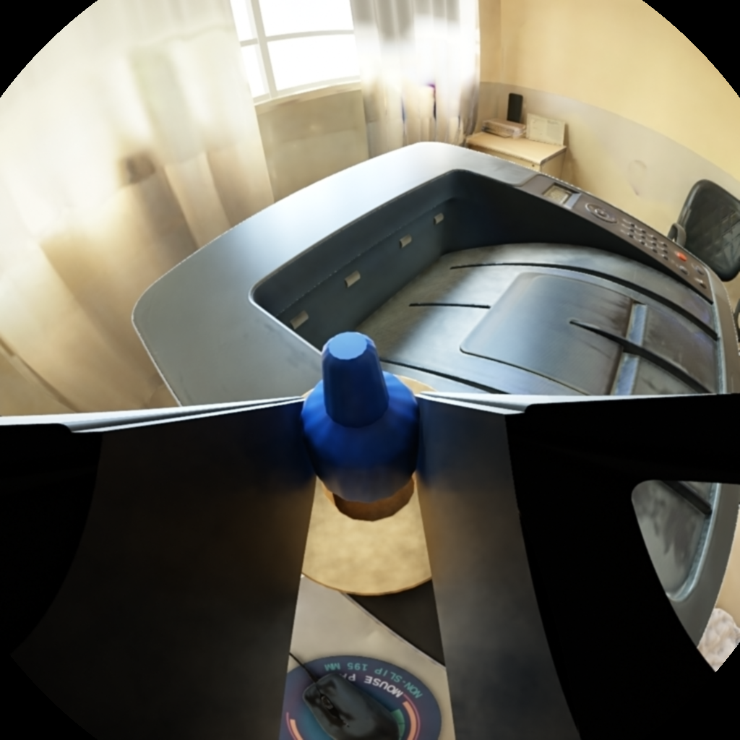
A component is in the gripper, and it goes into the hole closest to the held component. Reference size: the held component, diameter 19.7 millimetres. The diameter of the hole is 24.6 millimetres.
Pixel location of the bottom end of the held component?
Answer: (365, 451)
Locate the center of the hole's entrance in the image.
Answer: (368, 473)
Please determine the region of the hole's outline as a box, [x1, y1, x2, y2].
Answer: [321, 428, 417, 520]
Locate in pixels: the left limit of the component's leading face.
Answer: (312, 463)
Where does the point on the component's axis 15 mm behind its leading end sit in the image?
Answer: (357, 407)
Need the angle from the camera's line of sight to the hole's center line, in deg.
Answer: 17
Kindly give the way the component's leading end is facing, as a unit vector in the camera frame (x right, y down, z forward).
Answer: [0.06, 0.65, 0.76]
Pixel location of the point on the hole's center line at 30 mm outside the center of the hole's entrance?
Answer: (355, 423)
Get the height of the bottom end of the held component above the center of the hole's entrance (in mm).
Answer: 21.9
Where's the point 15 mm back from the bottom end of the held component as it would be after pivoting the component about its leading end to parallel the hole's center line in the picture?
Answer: (356, 416)
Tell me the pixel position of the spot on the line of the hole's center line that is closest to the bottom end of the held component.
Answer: (360, 441)
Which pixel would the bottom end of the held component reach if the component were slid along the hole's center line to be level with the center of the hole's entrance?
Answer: (372, 481)
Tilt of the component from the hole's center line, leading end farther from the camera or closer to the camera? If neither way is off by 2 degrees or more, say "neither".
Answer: Closer
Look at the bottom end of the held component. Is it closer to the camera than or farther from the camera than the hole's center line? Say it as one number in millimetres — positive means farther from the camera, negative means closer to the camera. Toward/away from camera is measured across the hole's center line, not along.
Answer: -2.3
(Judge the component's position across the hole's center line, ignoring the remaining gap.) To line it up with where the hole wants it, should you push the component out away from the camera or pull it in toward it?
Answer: Push out
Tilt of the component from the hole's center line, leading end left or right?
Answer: Left
